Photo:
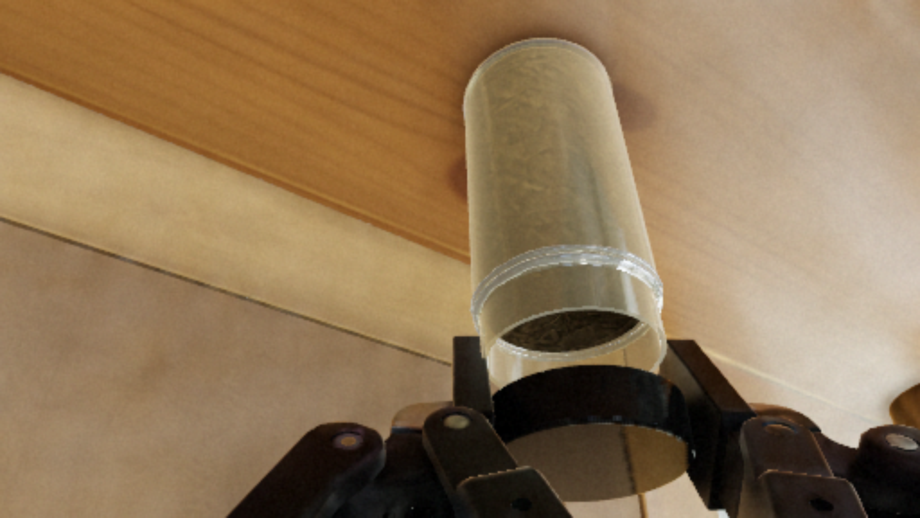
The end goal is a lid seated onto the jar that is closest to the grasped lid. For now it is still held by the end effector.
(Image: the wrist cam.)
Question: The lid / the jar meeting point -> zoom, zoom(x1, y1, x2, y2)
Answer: zoom(400, 158, 760, 518)
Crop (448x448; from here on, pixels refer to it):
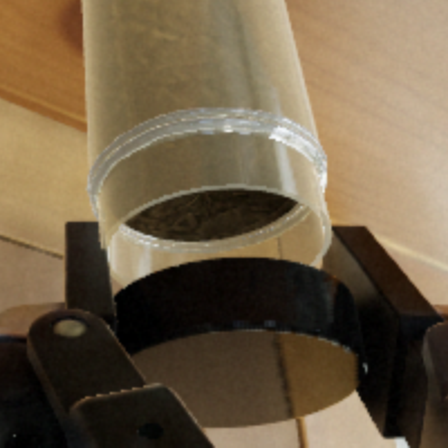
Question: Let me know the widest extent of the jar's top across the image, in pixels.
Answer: 232
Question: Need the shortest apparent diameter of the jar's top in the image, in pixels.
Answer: 115
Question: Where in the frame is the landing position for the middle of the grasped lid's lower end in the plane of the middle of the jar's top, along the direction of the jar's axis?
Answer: (220, 279)
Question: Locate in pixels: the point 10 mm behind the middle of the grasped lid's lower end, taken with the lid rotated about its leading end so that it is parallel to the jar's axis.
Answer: (233, 371)
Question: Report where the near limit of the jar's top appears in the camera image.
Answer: (206, 185)
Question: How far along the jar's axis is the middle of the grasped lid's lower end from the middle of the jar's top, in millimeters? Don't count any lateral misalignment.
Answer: 8 mm
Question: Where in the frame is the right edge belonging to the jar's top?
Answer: (333, 235)
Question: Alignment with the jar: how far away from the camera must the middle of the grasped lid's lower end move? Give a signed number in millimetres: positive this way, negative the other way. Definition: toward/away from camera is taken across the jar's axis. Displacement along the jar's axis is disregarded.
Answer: -11
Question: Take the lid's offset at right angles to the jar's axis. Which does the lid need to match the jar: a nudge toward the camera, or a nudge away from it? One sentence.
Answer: It needs a nudge toward the camera.
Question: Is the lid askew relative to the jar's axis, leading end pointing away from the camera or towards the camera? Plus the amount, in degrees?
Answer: 0 degrees
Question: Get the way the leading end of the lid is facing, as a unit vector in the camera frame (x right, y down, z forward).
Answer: [0.00, -0.79, 0.62]
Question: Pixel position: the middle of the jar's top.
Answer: (215, 249)
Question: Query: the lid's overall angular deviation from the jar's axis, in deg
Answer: 1
